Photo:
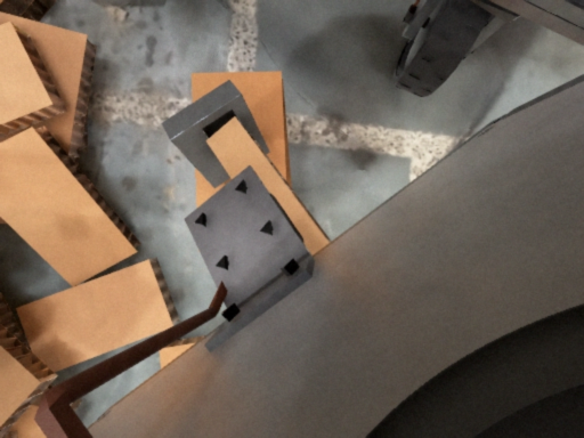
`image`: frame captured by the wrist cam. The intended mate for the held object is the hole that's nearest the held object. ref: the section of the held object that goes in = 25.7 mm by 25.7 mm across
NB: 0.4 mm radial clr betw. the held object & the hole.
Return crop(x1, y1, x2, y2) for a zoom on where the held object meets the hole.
crop(170, 70, 290, 190)
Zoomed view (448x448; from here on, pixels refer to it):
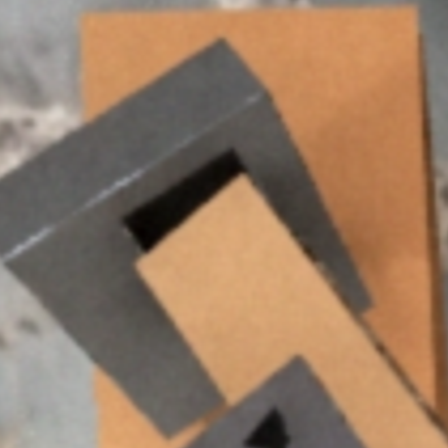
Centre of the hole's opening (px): (210, 231)
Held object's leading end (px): (222, 250)
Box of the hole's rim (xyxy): [116, 143, 293, 311]
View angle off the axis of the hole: 40 degrees
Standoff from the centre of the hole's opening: 5.8 mm
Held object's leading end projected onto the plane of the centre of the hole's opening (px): (210, 233)
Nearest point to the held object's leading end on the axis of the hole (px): (222, 248)

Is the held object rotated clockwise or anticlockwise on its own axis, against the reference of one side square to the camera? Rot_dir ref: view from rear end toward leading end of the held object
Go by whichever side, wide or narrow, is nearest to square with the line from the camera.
Anticlockwise

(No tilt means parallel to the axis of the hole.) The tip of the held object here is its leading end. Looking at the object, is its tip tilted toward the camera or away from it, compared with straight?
toward

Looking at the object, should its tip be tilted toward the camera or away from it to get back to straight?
away

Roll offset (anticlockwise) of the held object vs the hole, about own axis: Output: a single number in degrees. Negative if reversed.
10

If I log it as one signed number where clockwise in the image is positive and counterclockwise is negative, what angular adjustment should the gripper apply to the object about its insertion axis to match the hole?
10°
